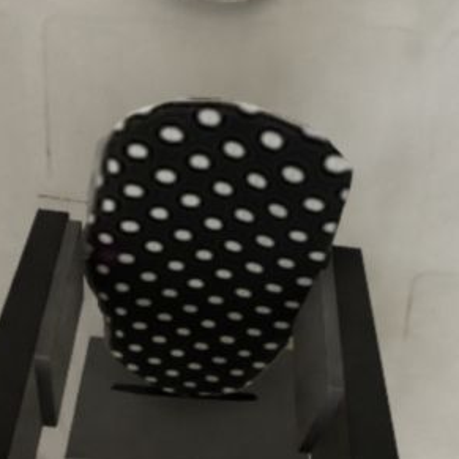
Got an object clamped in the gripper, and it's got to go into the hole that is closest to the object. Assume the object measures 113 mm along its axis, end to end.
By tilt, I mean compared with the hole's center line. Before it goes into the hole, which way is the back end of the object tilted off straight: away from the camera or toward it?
The back end is tilted 7° toward the camera.
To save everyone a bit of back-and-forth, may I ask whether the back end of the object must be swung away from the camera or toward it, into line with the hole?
Away
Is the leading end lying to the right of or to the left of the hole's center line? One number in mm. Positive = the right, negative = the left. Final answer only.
-0.3
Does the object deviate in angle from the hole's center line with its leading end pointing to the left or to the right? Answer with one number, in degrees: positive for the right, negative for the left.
-4
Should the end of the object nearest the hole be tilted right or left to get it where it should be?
right
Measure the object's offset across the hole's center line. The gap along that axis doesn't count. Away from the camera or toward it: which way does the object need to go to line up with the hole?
away
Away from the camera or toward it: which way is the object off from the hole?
toward
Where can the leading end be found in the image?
(183, 393)
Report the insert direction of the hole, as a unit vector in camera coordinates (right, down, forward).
[-0.04, 0.64, 0.76]
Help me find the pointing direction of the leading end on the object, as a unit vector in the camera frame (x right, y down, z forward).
[-0.11, 0.55, 0.83]
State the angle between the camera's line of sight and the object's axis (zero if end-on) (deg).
25
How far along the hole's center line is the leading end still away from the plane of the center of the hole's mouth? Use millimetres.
10.2 mm
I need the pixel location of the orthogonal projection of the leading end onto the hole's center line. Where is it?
(184, 375)
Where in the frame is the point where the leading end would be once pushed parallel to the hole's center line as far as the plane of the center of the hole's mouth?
(183, 410)
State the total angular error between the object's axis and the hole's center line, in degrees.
8
